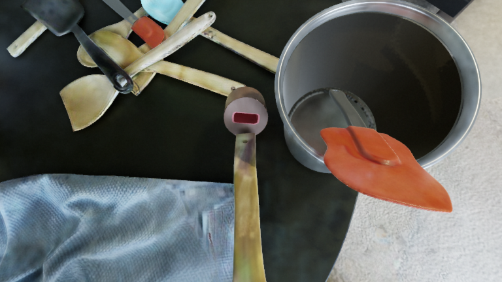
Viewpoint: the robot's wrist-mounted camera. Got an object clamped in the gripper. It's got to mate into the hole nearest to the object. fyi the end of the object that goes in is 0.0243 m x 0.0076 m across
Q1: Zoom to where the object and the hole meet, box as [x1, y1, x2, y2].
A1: [190, 100, 290, 200]
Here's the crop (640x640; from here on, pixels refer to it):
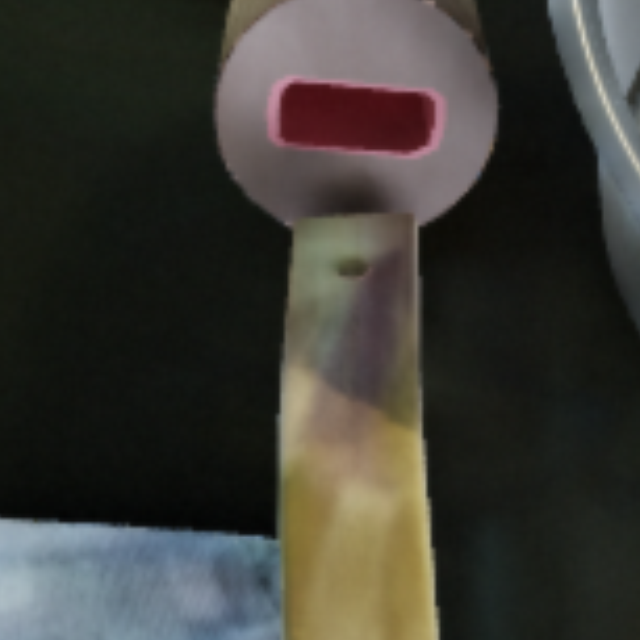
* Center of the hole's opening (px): (356, 118)
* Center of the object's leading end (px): (355, 225)
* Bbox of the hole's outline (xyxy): [276, 81, 435, 153]
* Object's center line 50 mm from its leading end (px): (357, 378)
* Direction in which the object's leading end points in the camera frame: [-0.03, -0.51, 0.86]
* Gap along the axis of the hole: 5.2 mm
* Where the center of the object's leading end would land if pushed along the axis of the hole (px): (355, 212)
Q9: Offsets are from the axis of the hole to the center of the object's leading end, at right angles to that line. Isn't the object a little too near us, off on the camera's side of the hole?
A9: No
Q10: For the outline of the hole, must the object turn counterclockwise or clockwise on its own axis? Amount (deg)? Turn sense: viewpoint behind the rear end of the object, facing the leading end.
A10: Clockwise, 10°
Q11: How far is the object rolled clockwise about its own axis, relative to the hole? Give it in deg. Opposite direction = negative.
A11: -10
